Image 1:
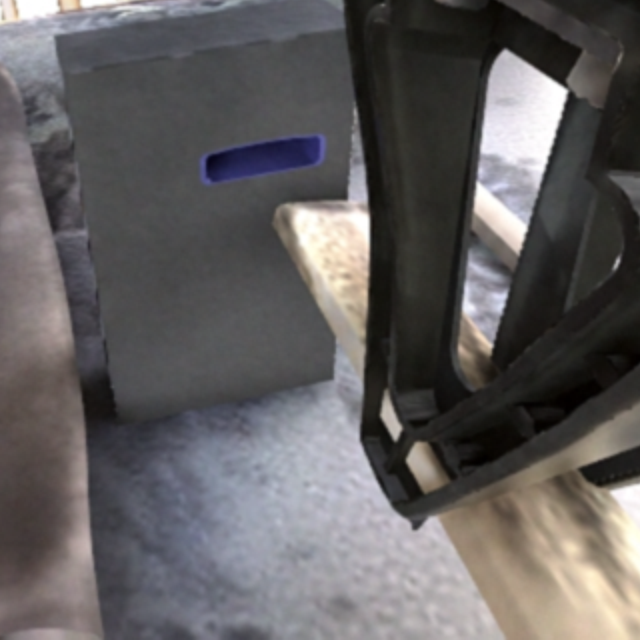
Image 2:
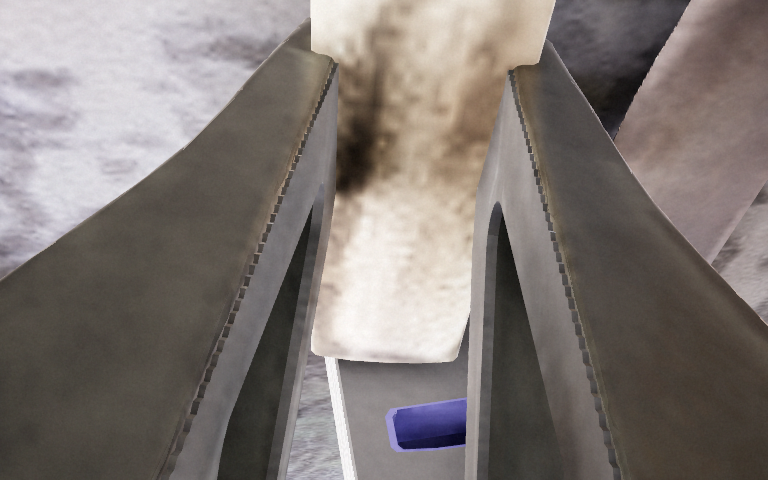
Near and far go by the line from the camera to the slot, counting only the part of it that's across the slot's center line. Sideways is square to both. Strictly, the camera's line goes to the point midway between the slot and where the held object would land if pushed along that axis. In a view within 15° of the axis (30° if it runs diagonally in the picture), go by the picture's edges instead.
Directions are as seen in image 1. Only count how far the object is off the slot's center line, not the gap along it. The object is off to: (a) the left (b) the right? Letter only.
b

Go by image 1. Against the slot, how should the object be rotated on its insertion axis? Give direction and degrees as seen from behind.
Anticlockwise 12°

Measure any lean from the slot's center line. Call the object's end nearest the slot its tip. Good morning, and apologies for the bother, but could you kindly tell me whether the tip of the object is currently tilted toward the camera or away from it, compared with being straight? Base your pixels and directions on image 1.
Toward

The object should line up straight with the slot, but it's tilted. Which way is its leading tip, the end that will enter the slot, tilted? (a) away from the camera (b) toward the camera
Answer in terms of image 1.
b

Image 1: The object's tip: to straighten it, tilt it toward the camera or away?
Away, by 2°.

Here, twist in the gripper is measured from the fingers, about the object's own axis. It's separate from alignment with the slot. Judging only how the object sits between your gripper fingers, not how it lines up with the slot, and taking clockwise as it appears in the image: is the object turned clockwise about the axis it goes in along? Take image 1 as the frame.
No

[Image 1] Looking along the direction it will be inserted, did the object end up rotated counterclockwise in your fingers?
Yes

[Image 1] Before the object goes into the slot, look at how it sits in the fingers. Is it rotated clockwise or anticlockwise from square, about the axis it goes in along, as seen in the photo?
It's rotated anticlockwise from square.

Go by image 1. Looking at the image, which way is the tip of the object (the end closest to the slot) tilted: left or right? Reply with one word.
right

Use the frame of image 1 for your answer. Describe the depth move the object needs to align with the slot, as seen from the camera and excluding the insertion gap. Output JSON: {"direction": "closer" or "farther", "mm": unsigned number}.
{"direction": "closer", "mm": 16}

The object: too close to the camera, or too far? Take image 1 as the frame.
Too far

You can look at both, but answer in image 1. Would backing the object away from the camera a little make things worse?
Yes
